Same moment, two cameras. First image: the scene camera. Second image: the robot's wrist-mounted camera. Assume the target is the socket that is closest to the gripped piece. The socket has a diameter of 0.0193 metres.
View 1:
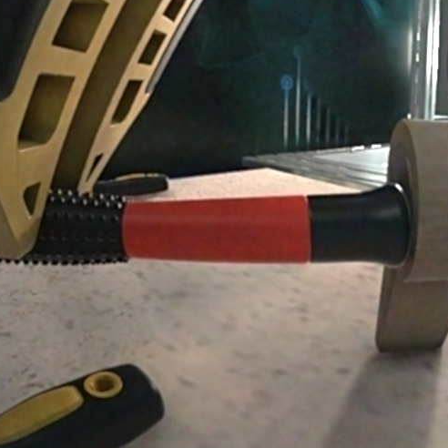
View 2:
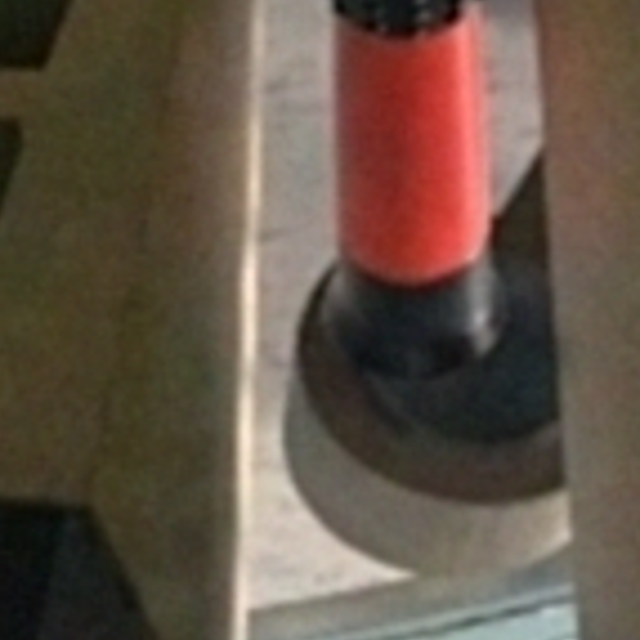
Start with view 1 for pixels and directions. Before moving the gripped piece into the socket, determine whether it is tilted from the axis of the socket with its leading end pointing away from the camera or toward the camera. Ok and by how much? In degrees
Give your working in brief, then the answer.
Leading end at (400, 225)
50 mm back along its center line: (123, 230)
If it were straight, that would be at (134, 220)
The difference has a component of 13.0 px toward the camera
At about 2.19 px/mm, that's 13.0 / 2.19 = 5.9 mm
Its back end leans asin(5.9 / 50) = 7° that way, so its leading end points away from the camera
So: 7 degrees away
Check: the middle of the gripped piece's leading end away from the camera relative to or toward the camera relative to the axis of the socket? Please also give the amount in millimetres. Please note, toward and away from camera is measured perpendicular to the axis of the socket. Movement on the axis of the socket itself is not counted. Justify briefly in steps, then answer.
View 1: leading end at (400, 225), socket at (399, 200)
View 2: leading end at (414, 316), socket at (478, 351)
Let g be the gap along the axis, d the offset away from view 1's camera, and s the offset downward in view 1
s ≈ 4.7 mm
In view 1 it looks -0.1 mm out along the axis: 0.98 g + 0.2 d - 0.01 s = -0.1
In view 2 it looks -6.2 mm across the axis (right is positive): 0.84 d - 0.55 s = -6.2
Solving: g = 0.8 mm, d = -4.3 mm
So: 4.3 mm toward
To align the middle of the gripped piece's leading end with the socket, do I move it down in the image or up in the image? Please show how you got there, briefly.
Leading end at (400, 225), socket at (399, 200)
Gap along the axis ≈ 0.8 mm
Pushed straight in, it lands at (404, 224)
Its miss has a component of 24.6 px down in the image
Scale that way ≈ 5.26 px/mm
Offset = 24.6 / 5.26 = 4.7 mm
So: Up
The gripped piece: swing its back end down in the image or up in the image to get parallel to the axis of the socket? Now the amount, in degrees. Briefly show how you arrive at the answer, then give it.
Leading end at (400, 225)
50 mm back along its center line: (123, 230)
If it were straight, that would be at (134, 220)
The difference has a component of 8.4 px down in the image
At about 5.63 px/mm, that's 8.4 / 5.63 = 1.5 mm
Its back end leans asin(1.5 / 50) = 2° that way, so its leading end points up in the image
So: 2 degrees up
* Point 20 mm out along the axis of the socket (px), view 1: (295, 200)
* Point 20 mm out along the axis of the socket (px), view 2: (513, 241)
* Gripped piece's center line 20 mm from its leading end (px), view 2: (411, 203)
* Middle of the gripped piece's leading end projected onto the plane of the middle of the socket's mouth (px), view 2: (413, 320)
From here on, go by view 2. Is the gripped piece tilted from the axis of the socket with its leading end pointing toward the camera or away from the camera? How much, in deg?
2 degrees away
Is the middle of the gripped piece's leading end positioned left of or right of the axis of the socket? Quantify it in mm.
6.2 mm left
